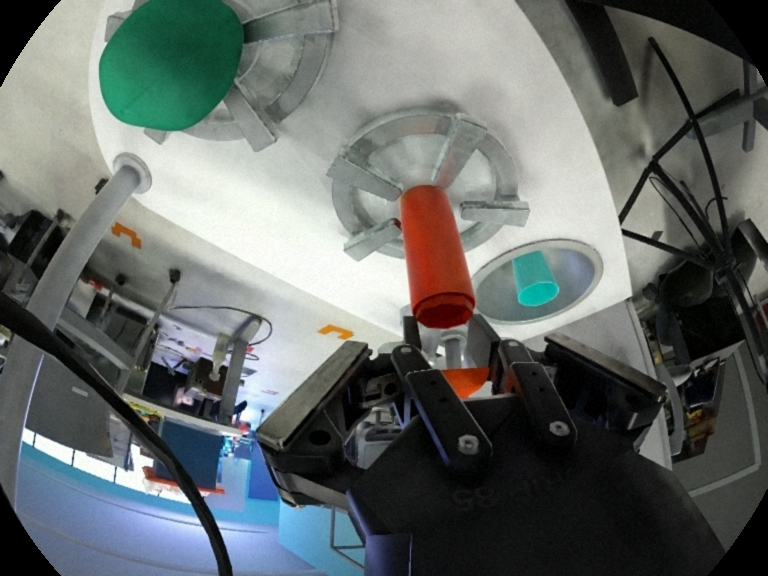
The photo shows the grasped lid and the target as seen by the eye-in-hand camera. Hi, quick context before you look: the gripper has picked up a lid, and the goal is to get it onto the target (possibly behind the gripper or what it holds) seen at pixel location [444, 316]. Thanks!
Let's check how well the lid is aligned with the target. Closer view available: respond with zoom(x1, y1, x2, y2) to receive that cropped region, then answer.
zoom(380, 300, 530, 450)
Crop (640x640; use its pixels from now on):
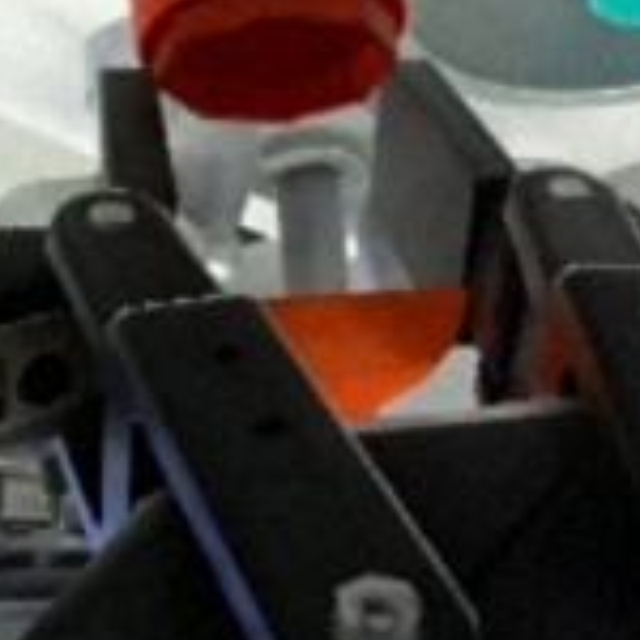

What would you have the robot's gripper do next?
Tilt the lid's rear end 2° right and 15° towards the camera, pivoting on its leading end. Then slide it straight on.
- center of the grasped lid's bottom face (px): [308, 297]
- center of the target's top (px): [276, 72]
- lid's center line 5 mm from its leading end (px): [309, 342]
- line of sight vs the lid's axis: 87°
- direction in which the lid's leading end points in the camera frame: [0.01, -0.95, 0.32]
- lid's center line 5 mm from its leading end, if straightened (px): [310, 340]
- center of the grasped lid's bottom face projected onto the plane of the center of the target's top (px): [291, 73]
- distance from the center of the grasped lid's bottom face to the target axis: 2 mm
